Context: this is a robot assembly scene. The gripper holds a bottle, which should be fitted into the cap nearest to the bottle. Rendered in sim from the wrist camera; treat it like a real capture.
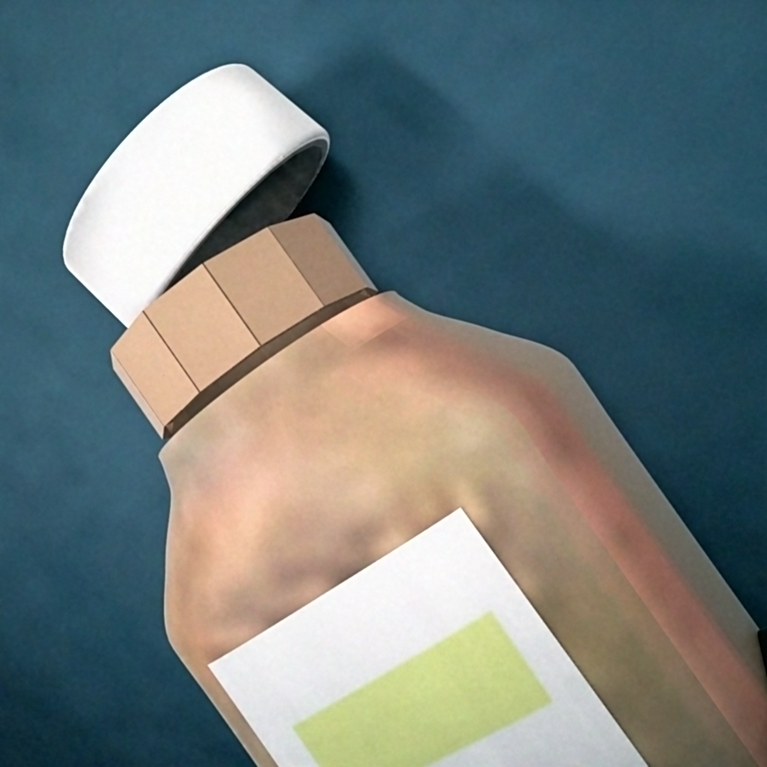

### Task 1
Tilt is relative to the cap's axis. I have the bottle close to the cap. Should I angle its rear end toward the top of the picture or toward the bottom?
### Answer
Top
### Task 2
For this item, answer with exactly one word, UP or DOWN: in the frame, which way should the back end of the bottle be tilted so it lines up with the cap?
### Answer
UP
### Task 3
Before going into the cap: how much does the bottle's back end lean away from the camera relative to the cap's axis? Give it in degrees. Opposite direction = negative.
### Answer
-6
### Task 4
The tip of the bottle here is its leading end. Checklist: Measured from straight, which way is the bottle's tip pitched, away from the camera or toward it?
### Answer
The tip is pitched 6° away from the camera.
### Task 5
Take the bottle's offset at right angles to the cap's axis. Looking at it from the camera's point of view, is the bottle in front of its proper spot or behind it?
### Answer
front
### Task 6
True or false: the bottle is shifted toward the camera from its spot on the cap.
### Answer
True
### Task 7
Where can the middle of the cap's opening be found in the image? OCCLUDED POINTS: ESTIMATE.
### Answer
(239, 241)
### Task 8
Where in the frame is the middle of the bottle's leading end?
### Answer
(223, 294)
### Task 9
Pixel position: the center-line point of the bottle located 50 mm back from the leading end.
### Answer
(433, 593)
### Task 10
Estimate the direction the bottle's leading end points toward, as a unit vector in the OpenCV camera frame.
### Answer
[-0.58, -0.81, 0.04]
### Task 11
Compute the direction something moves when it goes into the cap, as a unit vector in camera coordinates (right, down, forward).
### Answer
[-0.74, -0.67, -0.06]
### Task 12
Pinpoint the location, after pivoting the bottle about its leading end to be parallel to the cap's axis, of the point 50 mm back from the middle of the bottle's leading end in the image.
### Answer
(488, 533)
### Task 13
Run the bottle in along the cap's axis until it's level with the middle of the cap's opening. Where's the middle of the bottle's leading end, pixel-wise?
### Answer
(195, 269)
